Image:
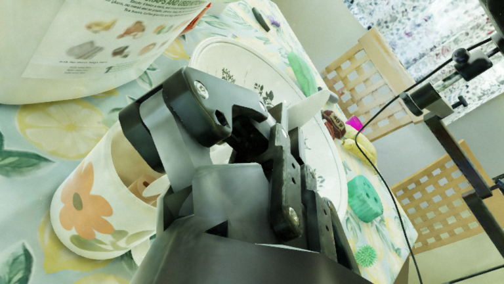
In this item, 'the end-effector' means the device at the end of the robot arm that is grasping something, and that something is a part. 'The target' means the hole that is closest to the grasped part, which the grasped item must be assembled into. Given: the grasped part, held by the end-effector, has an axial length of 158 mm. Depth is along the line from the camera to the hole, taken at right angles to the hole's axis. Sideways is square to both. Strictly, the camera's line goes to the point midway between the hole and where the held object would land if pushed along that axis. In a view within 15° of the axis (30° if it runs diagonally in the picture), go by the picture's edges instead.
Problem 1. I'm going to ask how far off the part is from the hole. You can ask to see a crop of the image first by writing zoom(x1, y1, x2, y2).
zoom(80, 140, 180, 240)
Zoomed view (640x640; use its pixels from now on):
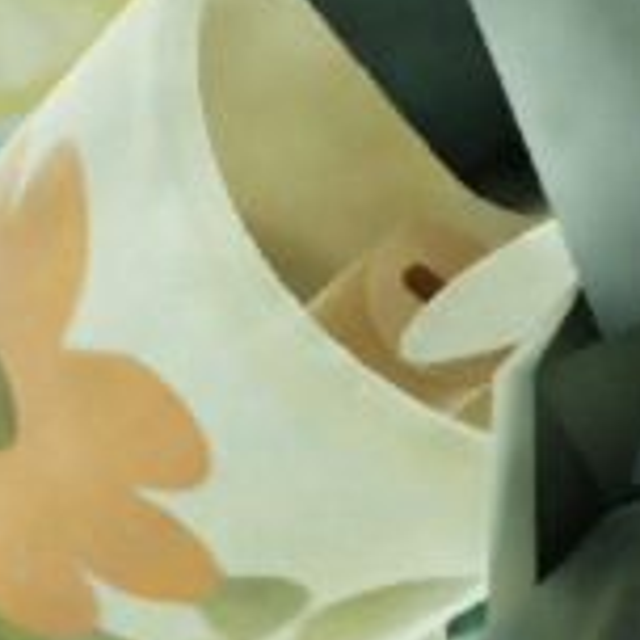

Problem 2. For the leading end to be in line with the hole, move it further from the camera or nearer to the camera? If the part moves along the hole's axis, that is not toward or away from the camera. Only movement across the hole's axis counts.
further

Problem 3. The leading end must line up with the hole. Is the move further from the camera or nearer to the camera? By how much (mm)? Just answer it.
further, 18.3 mm

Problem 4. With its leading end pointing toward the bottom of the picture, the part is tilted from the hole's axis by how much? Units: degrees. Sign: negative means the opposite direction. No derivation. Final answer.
-9

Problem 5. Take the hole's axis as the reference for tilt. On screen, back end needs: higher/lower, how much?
Higher, 9°

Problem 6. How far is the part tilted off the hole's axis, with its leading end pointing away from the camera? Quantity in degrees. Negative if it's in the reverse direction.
-5

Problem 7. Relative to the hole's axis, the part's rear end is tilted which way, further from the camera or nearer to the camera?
further
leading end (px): (404, 352)
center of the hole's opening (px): (447, 302)
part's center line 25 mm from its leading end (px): (552, 276)
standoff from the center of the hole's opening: 10.2 mm
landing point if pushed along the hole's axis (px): (361, 388)
